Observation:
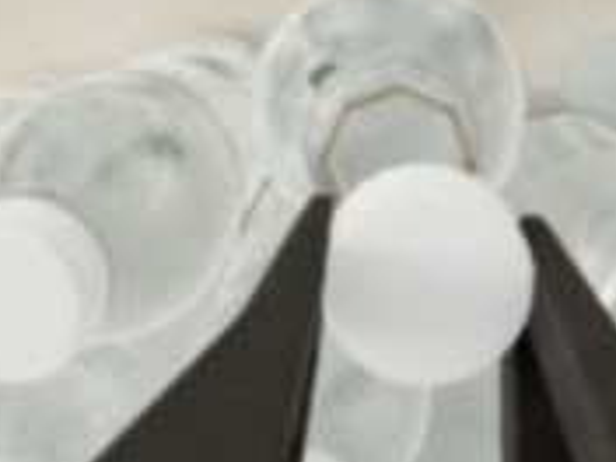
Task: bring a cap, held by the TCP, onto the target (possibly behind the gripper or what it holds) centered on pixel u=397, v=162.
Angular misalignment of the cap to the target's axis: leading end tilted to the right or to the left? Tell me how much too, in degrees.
left, 1°
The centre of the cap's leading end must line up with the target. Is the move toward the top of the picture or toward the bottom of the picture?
up
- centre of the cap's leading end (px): (421, 260)
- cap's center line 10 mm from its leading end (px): (427, 280)
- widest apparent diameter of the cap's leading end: 197 px
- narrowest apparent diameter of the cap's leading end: 187 px
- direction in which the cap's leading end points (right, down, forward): [-0.07, -0.13, 0.99]
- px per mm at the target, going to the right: 6.9
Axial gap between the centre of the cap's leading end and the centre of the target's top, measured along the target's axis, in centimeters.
Hard to tell when looking along the axis: roughly 0.00 to 1.40 cm. A look from the side would help.
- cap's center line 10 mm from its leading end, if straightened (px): (426, 283)
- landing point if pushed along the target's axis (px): (419, 250)
